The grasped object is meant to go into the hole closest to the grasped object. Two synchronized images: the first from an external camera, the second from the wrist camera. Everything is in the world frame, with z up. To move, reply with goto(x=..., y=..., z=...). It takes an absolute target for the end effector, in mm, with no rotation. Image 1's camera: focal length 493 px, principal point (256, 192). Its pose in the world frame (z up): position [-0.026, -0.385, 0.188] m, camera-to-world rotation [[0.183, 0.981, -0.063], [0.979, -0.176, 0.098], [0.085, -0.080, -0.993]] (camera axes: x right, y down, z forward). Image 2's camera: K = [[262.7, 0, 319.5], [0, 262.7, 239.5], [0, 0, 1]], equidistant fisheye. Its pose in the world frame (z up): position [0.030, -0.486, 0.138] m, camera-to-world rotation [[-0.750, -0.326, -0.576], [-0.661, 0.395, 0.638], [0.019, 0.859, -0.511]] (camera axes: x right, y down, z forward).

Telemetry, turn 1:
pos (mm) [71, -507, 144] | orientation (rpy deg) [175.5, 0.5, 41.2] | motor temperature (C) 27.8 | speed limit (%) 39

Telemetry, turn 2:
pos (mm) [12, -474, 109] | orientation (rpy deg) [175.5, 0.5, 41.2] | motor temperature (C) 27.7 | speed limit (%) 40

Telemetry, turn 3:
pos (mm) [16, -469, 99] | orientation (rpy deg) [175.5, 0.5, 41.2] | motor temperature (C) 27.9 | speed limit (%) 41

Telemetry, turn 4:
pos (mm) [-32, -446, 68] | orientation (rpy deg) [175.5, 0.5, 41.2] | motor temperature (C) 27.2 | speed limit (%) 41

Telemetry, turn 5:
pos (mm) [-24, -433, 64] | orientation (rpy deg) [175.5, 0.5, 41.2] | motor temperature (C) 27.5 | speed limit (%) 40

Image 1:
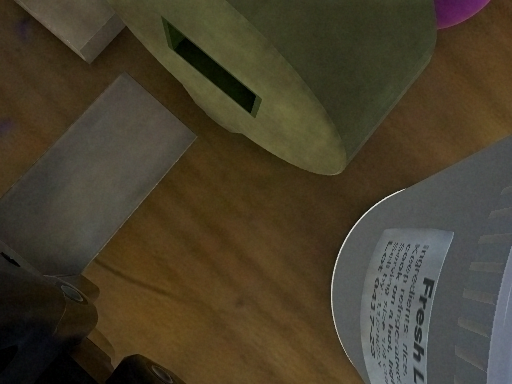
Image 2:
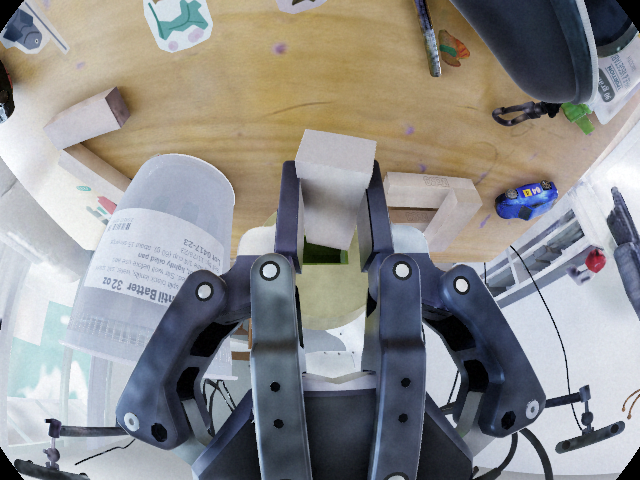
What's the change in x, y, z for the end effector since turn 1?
[-95, 74, -80]
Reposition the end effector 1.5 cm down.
goto(x=-24, y=-433, z=49)
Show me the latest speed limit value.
40%
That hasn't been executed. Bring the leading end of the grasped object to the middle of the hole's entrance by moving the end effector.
goto(x=-32, y=-417, z=64)
